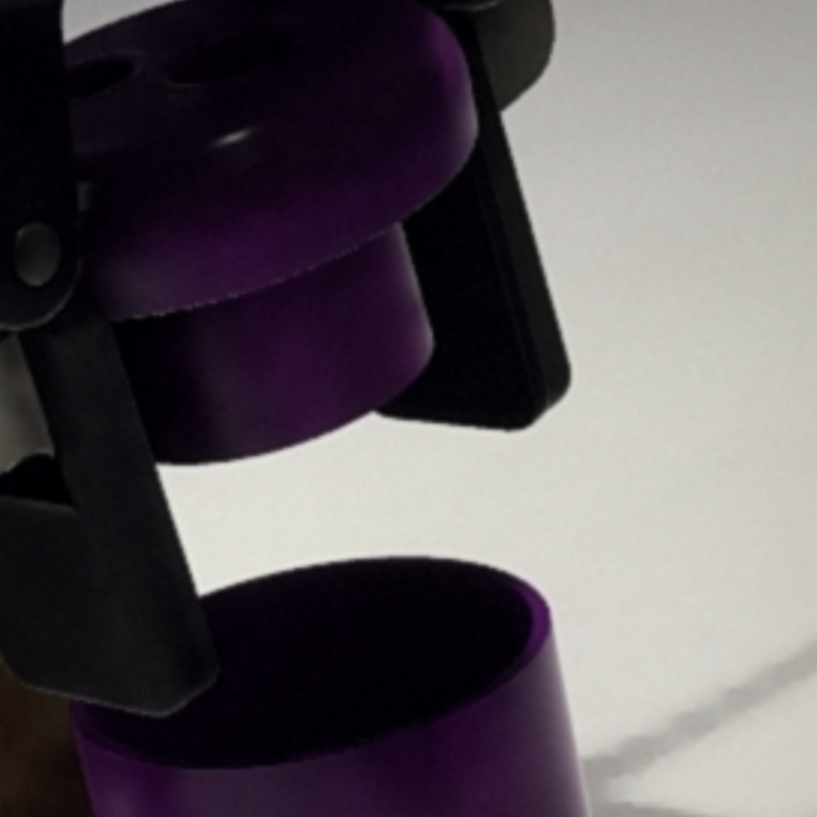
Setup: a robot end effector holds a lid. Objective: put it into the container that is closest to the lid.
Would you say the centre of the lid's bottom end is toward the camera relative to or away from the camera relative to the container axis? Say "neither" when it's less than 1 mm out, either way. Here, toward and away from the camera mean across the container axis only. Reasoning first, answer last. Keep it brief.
Leading end at x=266, y=382, container at x=305, y=656
Gap along the axis ≈ 25.0 mm
Pushed straight in, it lands at x=324, y=643
Its miss has a component of 9.5 px away from the camera
Scale that way ≈ 4.44 px/mm
Offset = 9.5 / 4.44 = 2.1 mm
Answer: away
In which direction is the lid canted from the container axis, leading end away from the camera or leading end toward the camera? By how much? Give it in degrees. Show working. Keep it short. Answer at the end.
Leading end at x=266, y=382
30 mm back along its center line: x=170, y=65
If it were straight, that would be at x=192, y=51
The difference has a component of 6.4 px toward the camera
At about 2.88 px/mm, that's 6.4 / 2.88 = 2.2 mm
Its top leans asin(2.2 / 30) = 4° that way, so its leading end points away from the camera
Answer: away, 4°
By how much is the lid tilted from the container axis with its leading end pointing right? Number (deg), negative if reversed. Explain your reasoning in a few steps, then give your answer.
Leading end at x=266, y=382
30 mm back along its center line: x=170, y=65
If it were straight, that would be at x=192, y=51
The difference has a component of 24.8 px left
At about 12.19 px/mm, that's 24.8 / 12.19 = 2.0 mm
Its top leans asin(2.0 / 30) = 4° that way, so its leading end points right
Answer: 4
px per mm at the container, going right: 11.5
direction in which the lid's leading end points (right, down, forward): [0.34, 0.86, 0.39]
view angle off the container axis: 67°
